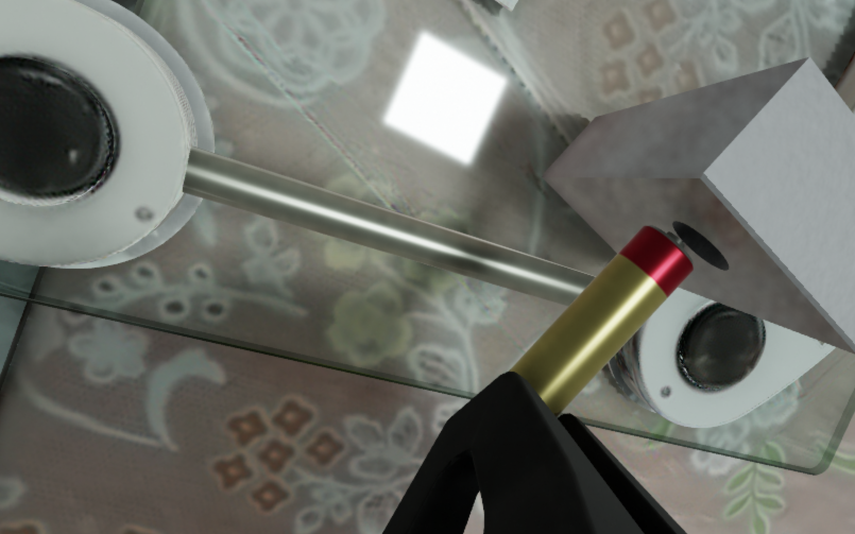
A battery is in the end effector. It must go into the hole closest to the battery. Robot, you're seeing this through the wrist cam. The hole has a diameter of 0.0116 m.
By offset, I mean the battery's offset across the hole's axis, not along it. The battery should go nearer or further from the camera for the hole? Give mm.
Further, 4.6 mm.

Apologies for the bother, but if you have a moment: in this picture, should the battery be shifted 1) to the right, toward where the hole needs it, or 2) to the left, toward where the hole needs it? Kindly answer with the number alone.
1

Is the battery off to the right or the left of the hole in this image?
The left

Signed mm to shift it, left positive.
-3.5 mm
